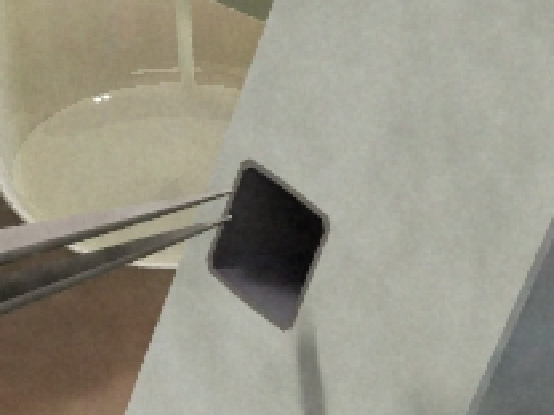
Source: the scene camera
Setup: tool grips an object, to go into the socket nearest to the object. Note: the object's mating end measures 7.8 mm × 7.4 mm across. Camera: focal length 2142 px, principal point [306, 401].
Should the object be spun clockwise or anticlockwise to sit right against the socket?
clockwise
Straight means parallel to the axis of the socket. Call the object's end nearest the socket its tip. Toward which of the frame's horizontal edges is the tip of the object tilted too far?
Toward the top edge
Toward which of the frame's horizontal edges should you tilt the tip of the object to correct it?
Toward the bottom edge
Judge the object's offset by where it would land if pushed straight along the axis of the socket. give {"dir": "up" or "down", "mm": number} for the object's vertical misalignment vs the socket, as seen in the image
{"dir": "up", "mm": 4.3}
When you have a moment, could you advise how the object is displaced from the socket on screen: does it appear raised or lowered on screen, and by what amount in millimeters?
Raised, 4.3 mm
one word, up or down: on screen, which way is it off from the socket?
up
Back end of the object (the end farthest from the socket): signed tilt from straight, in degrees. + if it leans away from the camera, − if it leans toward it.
6°
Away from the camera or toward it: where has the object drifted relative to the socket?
Toward it
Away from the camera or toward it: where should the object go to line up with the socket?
Away from it
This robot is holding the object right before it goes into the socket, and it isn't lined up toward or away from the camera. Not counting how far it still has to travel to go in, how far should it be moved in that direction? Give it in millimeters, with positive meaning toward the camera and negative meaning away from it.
-2.1 mm
